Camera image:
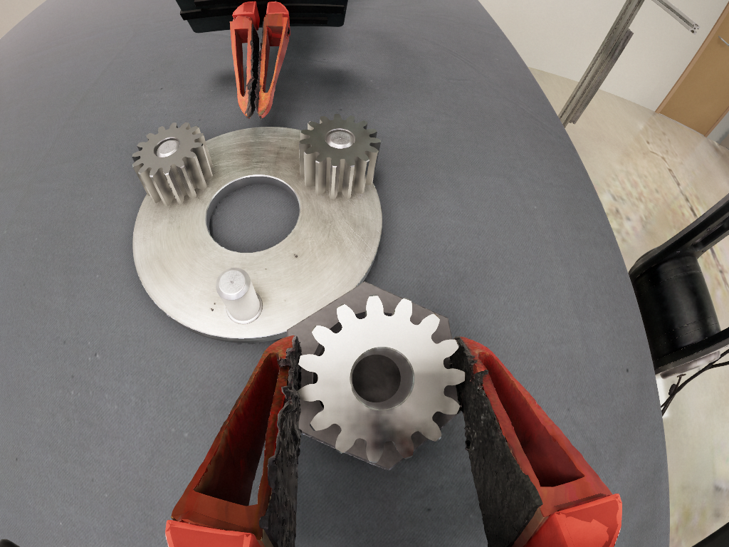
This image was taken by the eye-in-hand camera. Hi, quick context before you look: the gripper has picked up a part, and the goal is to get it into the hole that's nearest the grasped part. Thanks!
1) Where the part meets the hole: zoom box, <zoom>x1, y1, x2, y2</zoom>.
<zoom>180, 247, 480, 547</zoom>
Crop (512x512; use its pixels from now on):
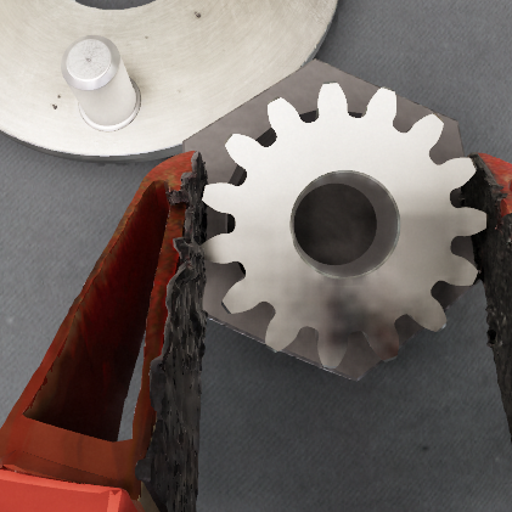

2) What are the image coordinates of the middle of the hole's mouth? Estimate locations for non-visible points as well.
[335, 211]

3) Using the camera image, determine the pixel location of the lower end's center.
[335, 224]

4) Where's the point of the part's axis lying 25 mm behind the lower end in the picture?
[345, 224]

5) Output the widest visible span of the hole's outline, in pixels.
218 px

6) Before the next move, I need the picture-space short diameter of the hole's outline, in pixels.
209 px

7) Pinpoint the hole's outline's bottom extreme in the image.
[336, 321]

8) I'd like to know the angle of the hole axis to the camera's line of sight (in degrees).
14.4°

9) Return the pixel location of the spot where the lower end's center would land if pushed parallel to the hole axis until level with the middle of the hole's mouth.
[328, 233]

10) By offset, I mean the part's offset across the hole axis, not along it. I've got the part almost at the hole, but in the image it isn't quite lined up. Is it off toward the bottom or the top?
bottom

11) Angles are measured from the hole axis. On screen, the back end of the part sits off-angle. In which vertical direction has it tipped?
Down
